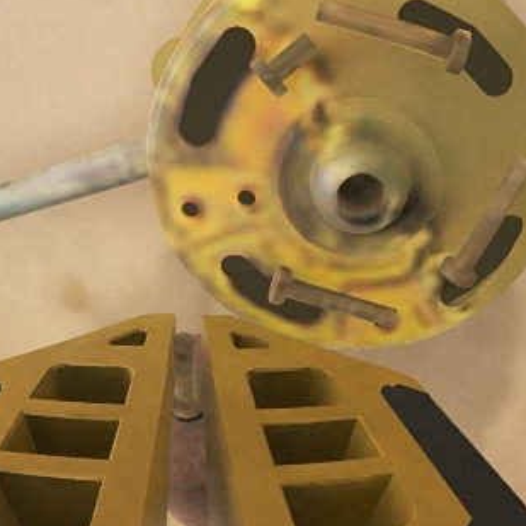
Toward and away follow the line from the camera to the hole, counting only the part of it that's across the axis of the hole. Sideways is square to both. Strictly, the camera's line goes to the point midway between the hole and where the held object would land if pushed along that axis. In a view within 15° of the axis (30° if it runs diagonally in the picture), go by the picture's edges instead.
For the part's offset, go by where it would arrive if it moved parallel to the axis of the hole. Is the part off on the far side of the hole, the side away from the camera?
No

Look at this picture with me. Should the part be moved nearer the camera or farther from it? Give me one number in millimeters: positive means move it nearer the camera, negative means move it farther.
-3 mm

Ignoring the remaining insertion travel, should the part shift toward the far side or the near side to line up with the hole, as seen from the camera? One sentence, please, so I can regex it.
It should shift toward the far side.

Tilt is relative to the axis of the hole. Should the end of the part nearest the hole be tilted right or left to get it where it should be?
right

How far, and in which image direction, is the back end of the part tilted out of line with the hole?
11° to the right

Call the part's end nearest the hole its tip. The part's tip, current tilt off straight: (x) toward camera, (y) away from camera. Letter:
y

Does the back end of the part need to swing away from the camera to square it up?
Yes

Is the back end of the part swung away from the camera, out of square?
No
